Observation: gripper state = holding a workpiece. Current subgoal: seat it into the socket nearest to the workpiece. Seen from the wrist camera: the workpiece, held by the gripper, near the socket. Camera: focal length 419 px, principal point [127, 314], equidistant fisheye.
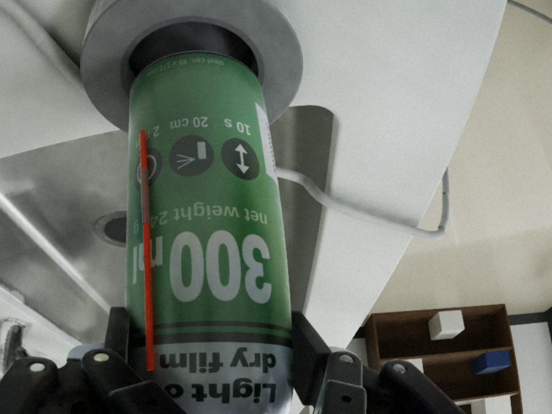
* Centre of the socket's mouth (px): [192, 76]
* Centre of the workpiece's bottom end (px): [195, 94]
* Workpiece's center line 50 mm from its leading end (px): [202, 178]
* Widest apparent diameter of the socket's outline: 132 px
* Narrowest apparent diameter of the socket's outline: 100 px
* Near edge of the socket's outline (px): [187, 21]
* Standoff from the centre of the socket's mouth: 9 mm
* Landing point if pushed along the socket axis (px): [194, 83]
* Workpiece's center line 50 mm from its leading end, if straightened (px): [201, 168]

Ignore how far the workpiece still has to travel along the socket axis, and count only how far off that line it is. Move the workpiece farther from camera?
No

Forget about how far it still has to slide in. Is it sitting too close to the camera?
No

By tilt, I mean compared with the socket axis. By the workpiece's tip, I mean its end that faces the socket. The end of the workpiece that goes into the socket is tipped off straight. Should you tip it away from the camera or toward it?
away

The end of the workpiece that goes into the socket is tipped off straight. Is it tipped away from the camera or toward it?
toward

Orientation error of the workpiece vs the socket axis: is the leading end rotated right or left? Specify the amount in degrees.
0°

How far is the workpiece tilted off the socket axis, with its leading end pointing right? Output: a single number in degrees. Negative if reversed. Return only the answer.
0
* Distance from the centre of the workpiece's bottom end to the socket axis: 5 mm
